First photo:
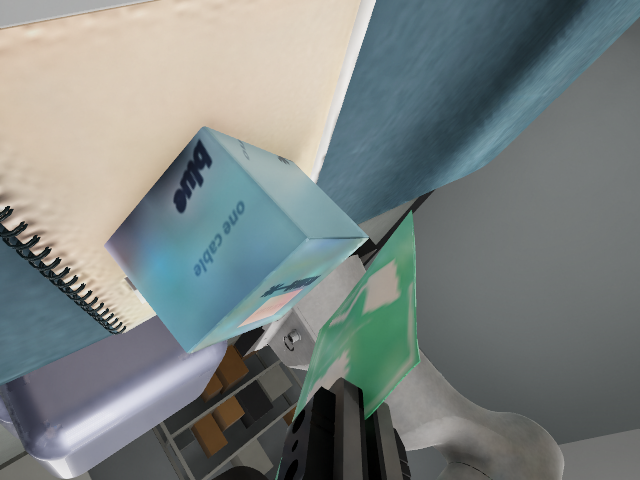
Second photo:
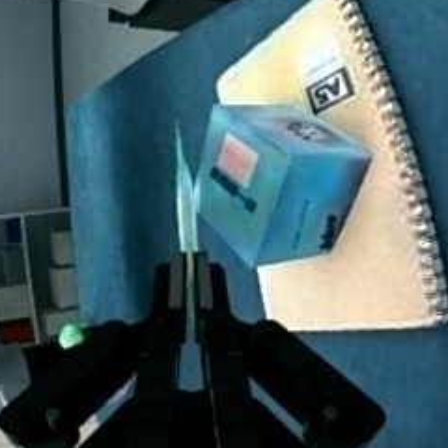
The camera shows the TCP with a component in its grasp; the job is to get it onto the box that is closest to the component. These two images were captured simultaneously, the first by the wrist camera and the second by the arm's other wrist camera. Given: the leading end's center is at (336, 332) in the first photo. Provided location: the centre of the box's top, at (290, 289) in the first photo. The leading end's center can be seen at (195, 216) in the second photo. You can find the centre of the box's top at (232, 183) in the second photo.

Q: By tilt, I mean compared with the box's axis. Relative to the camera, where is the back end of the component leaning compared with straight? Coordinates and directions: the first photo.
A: Away from the camera
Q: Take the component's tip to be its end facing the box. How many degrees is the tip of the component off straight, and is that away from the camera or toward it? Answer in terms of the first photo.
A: 16°, toward the camera
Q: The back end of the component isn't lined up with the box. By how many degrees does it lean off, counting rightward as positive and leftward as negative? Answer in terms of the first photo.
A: +24°
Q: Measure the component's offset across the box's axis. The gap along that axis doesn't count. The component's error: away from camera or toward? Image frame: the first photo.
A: Toward the camera.
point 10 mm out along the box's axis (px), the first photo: (303, 306)
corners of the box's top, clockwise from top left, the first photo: (186, 355), (311, 235), (370, 237), (278, 320)
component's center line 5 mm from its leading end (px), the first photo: (346, 338)
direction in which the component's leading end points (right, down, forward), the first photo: [-0.86, -0.50, -0.05]
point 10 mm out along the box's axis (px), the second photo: (218, 184)
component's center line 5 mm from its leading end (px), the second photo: (185, 216)
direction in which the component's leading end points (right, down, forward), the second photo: [1.00, -0.08, -0.03]
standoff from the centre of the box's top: 30 mm
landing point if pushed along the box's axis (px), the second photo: (239, 211)
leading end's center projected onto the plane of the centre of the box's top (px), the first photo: (294, 276)
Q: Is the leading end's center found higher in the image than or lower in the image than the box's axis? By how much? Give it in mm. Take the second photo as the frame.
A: lower, 16 mm
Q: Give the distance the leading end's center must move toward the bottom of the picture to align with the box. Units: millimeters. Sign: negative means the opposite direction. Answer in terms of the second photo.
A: -16
